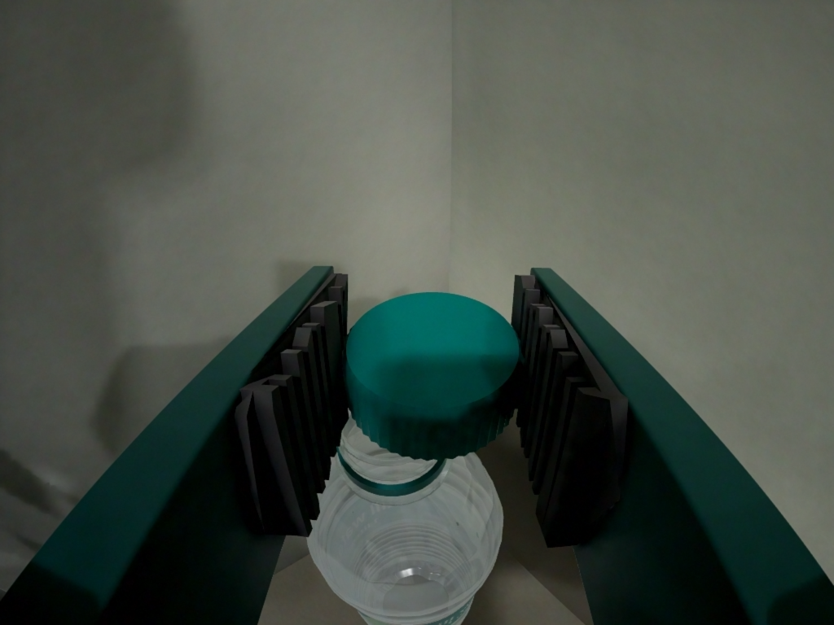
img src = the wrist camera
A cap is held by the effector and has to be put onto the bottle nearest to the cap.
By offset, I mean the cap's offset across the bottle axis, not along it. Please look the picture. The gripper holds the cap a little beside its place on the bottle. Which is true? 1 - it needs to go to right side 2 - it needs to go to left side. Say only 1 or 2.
2
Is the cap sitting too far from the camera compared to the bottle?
No
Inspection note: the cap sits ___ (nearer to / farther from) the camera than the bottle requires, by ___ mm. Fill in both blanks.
Nearer to, 10.7 mm
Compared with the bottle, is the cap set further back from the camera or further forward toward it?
Further forward
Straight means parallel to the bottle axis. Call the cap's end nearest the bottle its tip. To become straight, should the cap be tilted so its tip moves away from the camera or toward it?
It should be tilted so its tip moves away from the camera.
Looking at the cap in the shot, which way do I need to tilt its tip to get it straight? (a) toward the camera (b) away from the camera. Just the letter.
b
